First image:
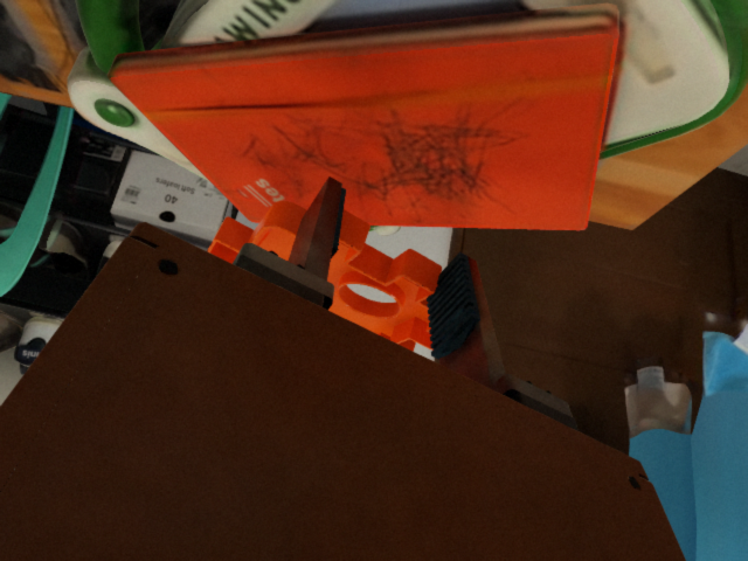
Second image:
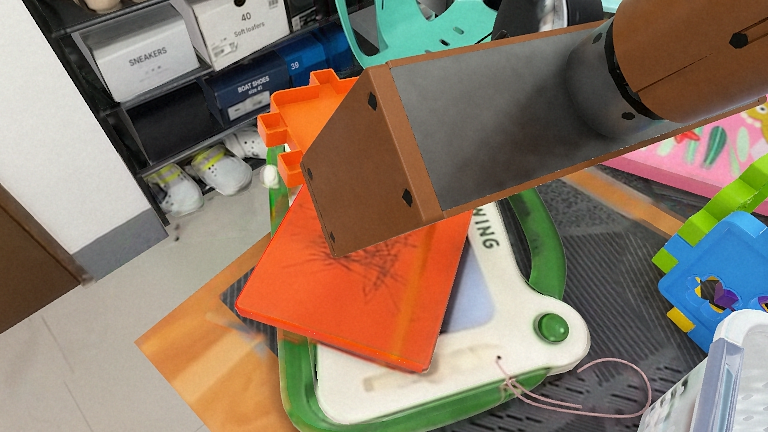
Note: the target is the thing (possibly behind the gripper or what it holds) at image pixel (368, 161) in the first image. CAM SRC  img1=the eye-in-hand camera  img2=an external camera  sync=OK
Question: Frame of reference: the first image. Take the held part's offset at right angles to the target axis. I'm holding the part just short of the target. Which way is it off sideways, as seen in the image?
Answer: Left.
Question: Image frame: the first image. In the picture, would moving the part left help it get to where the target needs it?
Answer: No
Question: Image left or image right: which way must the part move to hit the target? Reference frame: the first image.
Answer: Image right
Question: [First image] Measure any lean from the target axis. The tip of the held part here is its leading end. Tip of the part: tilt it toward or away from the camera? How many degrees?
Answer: Toward, 6°
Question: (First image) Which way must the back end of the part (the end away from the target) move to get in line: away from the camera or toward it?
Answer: Away from the camera
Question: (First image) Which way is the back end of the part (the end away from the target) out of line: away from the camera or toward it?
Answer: Toward it
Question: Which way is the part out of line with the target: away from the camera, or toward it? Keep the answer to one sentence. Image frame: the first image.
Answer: It is out of line away from the camera.
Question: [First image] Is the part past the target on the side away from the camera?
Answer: Yes
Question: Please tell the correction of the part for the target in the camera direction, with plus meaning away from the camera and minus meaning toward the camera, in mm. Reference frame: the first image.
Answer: -28.8 mm
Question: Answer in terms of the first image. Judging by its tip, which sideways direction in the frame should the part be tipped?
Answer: Left
